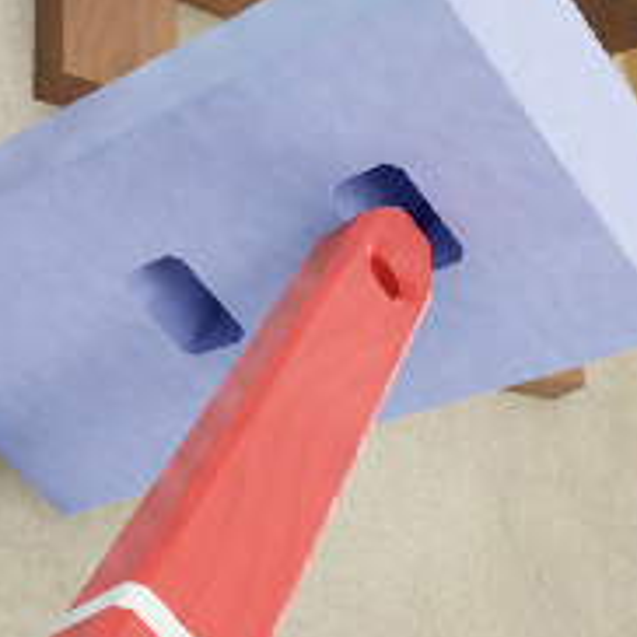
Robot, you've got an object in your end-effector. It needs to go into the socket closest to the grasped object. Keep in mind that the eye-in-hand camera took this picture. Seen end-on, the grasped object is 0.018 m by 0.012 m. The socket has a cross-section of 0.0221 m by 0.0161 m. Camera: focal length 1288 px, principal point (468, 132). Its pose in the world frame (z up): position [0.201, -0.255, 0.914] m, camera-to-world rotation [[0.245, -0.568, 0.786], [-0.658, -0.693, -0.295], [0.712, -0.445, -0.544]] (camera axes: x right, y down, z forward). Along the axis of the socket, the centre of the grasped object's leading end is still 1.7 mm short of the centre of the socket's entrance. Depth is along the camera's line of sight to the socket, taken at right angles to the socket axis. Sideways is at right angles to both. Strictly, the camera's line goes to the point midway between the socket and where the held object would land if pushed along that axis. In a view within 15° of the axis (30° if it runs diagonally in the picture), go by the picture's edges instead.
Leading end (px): (391, 239)
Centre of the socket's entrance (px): (395, 224)
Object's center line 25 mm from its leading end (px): (348, 315)
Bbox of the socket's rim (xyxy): [319, 158, 470, 284]
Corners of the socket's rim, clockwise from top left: (319, 190), (395, 158), (470, 257), (395, 284)
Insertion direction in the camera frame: [0.25, -0.57, 0.79]
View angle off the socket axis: 43 degrees
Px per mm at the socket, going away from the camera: 4.4
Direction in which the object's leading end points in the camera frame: [0.20, -0.37, 0.91]
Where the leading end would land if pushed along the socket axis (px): (394, 233)

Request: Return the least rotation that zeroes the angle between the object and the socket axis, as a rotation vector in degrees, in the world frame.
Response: [0, -11, 8]

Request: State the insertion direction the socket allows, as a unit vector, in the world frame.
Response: [1.00, 0.00, 0.00]

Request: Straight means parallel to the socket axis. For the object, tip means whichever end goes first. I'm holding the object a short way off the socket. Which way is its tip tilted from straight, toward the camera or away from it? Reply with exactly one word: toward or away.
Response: away

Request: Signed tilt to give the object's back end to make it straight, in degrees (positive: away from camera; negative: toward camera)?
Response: +13°

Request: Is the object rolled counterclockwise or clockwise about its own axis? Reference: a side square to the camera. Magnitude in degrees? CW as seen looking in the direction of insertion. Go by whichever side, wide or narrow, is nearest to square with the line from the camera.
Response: 26 degrees clockwise

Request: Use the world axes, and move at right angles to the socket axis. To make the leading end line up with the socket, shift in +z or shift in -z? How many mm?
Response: 1.6 mm +z

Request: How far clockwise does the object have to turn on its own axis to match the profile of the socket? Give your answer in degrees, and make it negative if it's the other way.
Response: 5
